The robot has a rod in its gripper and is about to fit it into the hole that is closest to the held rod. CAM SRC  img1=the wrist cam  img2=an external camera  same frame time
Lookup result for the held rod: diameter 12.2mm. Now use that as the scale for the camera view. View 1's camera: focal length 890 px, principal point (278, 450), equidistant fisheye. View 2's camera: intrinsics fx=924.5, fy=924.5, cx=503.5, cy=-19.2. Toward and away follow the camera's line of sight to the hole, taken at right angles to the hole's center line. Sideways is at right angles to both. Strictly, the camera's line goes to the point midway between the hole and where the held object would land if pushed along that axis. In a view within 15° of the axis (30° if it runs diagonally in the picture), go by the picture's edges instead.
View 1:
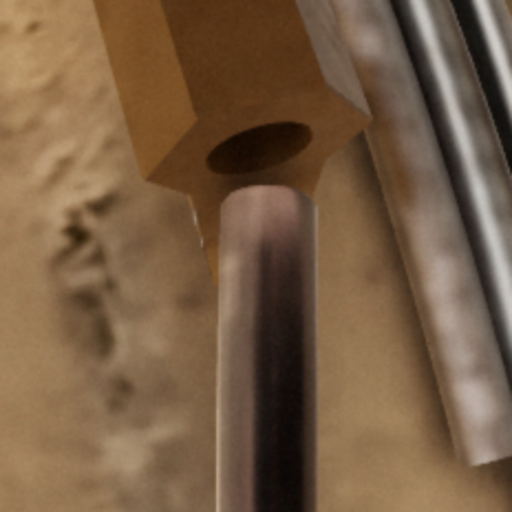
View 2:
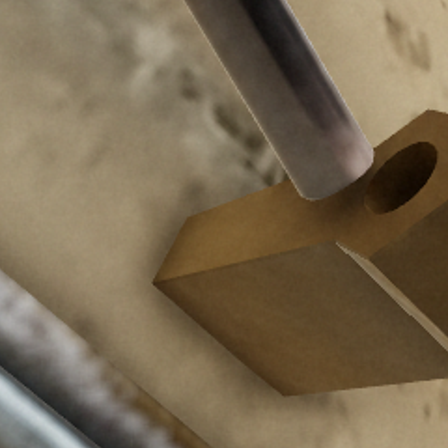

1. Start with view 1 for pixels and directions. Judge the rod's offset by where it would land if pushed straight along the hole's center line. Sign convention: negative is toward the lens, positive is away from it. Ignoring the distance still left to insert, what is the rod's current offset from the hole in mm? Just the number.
9.1
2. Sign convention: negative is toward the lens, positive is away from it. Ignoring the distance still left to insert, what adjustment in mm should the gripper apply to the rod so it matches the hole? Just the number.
-9.1
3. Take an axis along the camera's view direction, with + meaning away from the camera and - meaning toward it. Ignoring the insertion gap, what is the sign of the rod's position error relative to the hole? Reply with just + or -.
+
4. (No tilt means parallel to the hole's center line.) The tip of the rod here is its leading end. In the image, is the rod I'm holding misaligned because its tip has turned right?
Yes
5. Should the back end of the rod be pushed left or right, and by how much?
Right, 16.6°
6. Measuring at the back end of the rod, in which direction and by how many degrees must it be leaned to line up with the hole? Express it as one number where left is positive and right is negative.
-16.6°
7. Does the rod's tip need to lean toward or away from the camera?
It needs to lean toward the camera.
